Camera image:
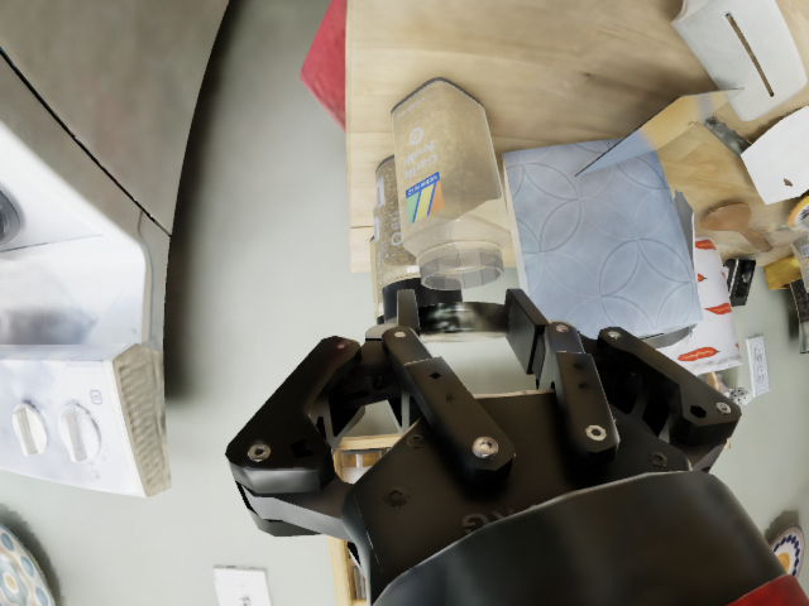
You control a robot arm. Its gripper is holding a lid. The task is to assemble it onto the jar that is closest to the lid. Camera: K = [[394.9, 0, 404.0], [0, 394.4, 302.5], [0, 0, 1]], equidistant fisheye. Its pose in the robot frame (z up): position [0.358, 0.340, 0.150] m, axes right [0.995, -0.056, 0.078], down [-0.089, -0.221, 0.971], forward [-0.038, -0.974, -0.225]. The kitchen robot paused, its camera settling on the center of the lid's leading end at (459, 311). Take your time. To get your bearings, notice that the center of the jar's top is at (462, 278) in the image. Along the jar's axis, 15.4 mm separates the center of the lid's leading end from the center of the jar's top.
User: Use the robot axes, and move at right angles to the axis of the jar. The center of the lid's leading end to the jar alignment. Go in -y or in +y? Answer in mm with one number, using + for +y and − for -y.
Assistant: -3
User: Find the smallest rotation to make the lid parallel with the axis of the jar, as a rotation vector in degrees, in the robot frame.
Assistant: [-2, 3, 0]
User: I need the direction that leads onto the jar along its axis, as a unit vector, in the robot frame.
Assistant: [0.00, 0.00, -1.00]
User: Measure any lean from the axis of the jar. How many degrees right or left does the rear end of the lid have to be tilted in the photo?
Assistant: 3° right.
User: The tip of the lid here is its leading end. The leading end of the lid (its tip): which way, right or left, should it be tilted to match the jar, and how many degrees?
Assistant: Left, 3°
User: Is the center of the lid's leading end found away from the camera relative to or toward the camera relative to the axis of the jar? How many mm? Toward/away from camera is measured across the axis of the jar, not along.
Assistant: 3 mm toward
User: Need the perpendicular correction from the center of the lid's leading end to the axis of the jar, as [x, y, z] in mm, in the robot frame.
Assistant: [3.3, -2.5, 0.0]
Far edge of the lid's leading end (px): (460, 319)
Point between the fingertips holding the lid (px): (458, 307)
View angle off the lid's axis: 80°
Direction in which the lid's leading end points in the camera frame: [-0.02, -0.98, 0.20]
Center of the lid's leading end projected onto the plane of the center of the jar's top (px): (455, 278)
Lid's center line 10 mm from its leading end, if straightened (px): (461, 334)
